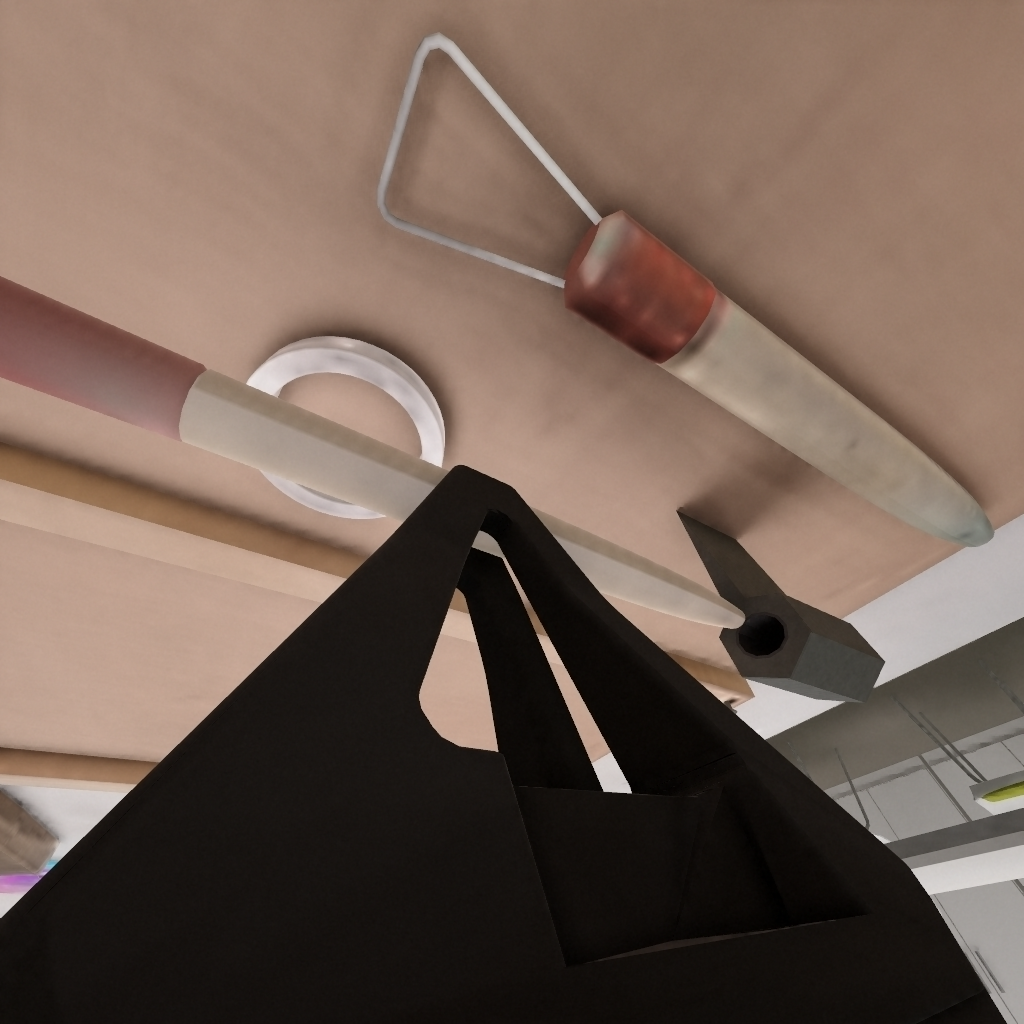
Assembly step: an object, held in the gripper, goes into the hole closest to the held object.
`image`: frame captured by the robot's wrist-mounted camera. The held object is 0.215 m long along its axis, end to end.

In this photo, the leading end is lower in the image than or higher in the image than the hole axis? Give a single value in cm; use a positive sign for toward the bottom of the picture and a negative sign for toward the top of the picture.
-0.18
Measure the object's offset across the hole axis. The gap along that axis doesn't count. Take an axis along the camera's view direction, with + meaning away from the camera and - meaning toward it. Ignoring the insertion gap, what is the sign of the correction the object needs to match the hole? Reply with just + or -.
-
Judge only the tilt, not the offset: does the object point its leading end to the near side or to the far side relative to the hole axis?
Far side
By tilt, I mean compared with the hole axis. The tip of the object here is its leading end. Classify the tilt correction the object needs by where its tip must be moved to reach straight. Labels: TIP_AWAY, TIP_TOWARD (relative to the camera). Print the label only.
TIP_TOWARD
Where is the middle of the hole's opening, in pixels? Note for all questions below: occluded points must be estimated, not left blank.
(760, 635)
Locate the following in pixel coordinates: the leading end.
(736, 619)
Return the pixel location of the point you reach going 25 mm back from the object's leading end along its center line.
(686, 600)
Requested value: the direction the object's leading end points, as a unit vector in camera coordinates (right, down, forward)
[0.83, 0.35, 0.43]
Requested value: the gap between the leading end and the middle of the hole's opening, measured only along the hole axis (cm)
0.29 cm
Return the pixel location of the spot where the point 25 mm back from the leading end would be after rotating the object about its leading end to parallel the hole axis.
(682, 599)
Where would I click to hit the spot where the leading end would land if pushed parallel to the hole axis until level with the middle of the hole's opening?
(742, 622)
